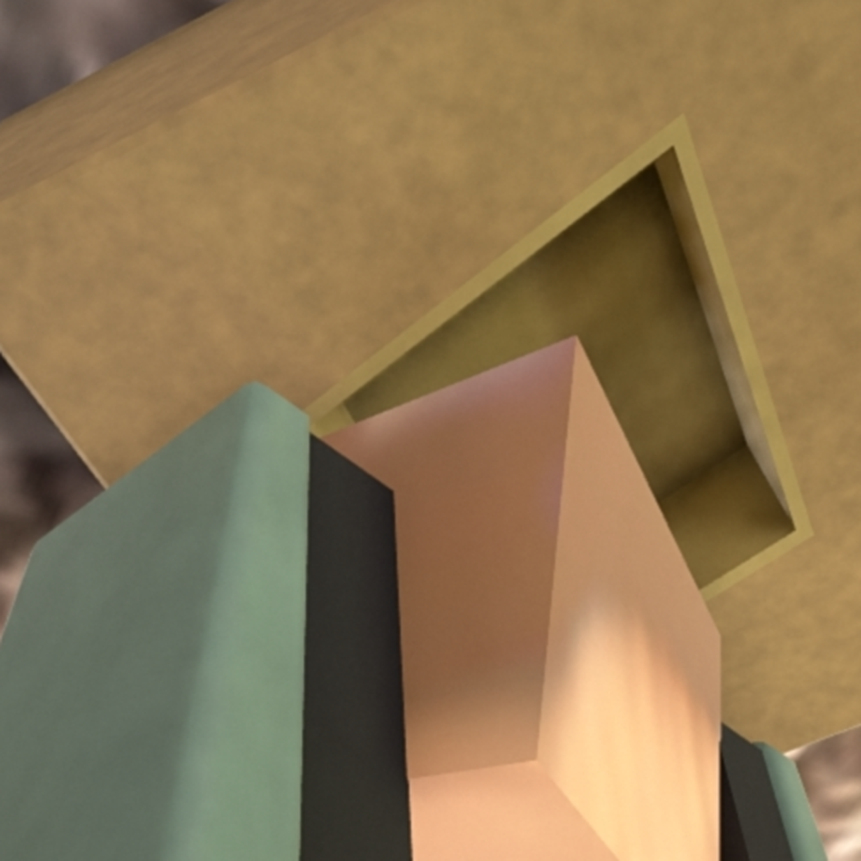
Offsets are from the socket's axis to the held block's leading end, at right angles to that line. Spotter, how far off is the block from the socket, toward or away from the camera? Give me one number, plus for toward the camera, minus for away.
+4 mm
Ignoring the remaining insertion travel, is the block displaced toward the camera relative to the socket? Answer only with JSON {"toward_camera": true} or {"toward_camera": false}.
{"toward_camera": true}
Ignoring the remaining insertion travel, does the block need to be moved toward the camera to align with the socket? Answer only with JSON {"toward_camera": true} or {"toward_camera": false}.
{"toward_camera": false}
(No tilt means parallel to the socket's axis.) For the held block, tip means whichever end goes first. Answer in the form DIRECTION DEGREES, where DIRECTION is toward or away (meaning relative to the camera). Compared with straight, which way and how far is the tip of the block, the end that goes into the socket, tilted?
toward 19
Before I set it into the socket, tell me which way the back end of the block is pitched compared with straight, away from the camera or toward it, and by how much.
Away from the camera by 19°
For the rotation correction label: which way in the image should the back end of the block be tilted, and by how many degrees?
Right, 18°
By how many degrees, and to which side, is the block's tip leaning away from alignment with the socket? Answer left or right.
18 degrees, right
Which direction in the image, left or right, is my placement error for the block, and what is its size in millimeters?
Left, 10 mm
